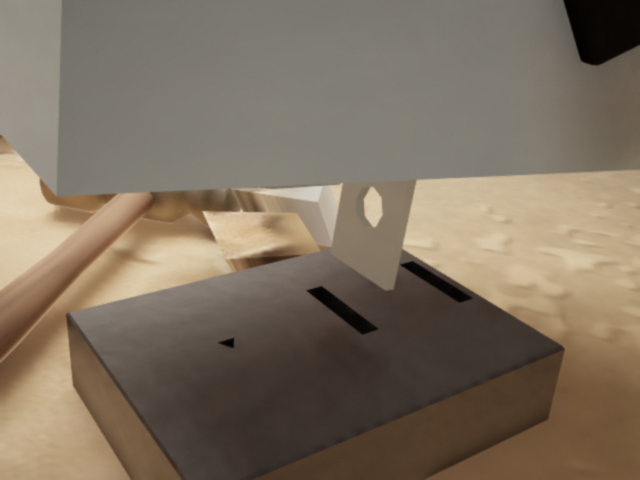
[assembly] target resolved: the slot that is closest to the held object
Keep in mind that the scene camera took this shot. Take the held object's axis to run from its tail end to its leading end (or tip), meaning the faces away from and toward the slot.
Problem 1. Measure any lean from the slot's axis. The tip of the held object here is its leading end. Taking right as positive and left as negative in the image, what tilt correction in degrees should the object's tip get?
4°
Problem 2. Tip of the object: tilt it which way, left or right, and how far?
4° to the right
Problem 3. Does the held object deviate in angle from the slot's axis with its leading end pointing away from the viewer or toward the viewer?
Toward
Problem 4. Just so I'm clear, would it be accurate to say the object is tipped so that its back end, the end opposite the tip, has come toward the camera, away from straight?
No
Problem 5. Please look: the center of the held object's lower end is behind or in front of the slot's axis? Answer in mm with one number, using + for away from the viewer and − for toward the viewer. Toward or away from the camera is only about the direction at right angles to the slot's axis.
-7.6
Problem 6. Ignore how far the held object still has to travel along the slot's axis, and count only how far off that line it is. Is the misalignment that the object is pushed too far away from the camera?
No
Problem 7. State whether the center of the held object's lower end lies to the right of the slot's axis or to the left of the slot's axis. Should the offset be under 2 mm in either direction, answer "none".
Right
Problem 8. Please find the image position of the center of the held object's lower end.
(360, 271)
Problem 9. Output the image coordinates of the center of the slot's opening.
(341, 309)
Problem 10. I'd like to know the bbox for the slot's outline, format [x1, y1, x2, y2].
[305, 286, 379, 334]
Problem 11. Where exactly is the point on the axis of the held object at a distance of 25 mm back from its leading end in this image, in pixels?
(377, 179)
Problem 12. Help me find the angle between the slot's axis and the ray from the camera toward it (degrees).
60°
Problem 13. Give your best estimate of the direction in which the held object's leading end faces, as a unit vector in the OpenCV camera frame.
[-0.15, 0.93, 0.34]
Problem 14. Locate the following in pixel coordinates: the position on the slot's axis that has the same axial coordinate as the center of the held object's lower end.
(345, 256)
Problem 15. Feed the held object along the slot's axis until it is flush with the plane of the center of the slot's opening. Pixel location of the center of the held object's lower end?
(355, 324)
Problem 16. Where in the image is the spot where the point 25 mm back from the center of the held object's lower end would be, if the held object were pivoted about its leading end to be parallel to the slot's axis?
(369, 181)
